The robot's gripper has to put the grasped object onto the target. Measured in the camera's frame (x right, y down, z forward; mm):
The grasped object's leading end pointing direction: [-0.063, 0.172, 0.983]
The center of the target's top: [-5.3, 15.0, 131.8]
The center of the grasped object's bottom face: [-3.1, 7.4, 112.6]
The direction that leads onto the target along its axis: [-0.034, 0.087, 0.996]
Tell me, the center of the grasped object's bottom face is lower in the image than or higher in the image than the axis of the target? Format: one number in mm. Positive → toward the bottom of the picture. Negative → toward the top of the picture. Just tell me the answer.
-5.8
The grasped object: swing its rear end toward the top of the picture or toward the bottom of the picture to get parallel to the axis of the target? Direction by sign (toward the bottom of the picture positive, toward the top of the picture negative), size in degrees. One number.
5
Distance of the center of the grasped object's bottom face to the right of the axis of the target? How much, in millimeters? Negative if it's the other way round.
1.5
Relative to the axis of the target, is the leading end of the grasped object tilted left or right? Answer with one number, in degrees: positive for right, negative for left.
-2
